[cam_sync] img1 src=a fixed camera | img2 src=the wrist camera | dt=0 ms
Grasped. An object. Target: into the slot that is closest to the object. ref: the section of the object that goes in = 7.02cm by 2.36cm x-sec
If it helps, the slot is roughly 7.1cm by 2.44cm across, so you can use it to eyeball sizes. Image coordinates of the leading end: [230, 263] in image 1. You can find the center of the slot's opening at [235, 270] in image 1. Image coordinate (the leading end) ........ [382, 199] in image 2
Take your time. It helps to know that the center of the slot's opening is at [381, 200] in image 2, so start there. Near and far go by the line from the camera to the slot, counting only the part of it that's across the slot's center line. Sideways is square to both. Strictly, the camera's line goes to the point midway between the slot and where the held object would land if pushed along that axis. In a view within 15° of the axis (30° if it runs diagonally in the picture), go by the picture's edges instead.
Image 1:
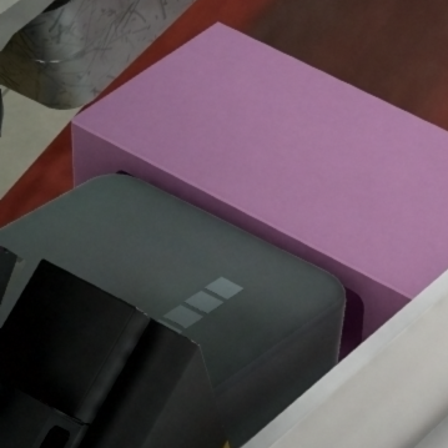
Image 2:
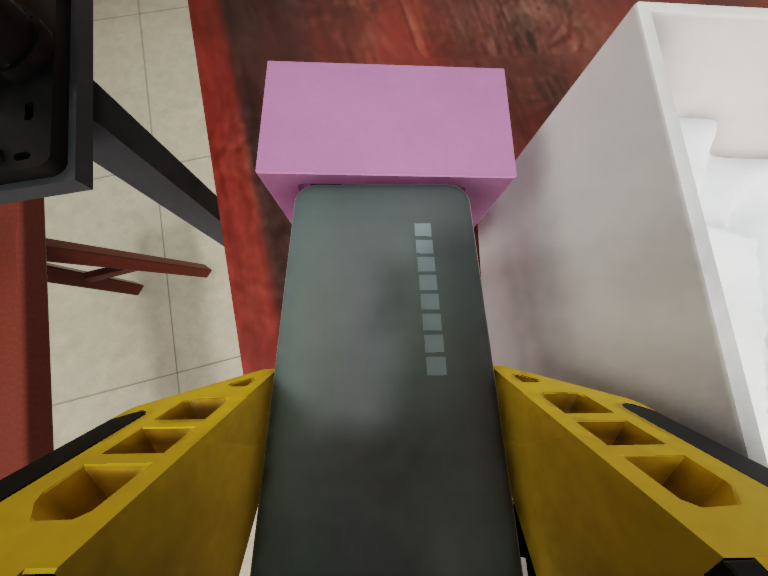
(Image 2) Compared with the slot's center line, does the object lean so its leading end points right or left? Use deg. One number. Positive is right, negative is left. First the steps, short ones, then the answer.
Leading end at [382, 199]
50 mm back along its center line: [383, 309]
If it were straight, that would be at [382, 312]
The difference has a component of 1.2 px right
At about 2.55 px/mm, that's 1.2 / 2.55 = 0.5 mm
Its back end leans asin(0.5 / 50) = 1° that way, so its leading end points left
=> -1
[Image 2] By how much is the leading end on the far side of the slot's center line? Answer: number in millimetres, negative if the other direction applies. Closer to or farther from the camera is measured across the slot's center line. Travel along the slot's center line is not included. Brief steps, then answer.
Image 2: leading end at [382, 199], slot at [381, 200]
Image 1: leading end at [230, 263], slot at [235, 270]
Let g be the gap along the axis, d the offset away from image 2's camera, and s the offset to the right in image 2
s ≈ 0.1 mm
In image 2 it looks -0.1 mm out along the axis: 0.86 g + 0.5 d = -0.1
In image 1 it looks -1.8 mm across the axis (down is positive): 0.6 d + 0.8 s = -1.8
Solving: g = 1.7 mm, d = -3.1 mm
=> -3.1
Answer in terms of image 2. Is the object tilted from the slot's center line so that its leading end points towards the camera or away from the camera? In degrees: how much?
Away, 7°
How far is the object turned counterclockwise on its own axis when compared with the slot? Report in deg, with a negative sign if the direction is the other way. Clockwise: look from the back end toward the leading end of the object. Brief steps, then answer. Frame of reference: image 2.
Across its leading end, its midline runs from [311, 200] to [452, 199]
Matched to the slot, that would run from [311, 199] to [451, 200]
So it's rolled about 1° counterclockwise
=> 1
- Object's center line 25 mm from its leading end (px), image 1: [158, 310]
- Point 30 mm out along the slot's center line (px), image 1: [147, 340]
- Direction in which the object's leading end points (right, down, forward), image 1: [0.53, -0.37, 0.76]
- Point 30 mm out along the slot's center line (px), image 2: [382, 263]
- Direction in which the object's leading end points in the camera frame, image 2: [-0.01, -0.94, 0.33]
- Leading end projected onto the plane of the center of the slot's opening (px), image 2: [382, 196]
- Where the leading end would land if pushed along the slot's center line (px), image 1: [235, 259]
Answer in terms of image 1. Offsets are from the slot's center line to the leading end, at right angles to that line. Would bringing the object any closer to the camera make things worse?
Yes
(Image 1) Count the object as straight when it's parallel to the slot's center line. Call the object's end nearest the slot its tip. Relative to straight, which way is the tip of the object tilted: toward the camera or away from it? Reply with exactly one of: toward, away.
away
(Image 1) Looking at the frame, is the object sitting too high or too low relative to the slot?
Too high
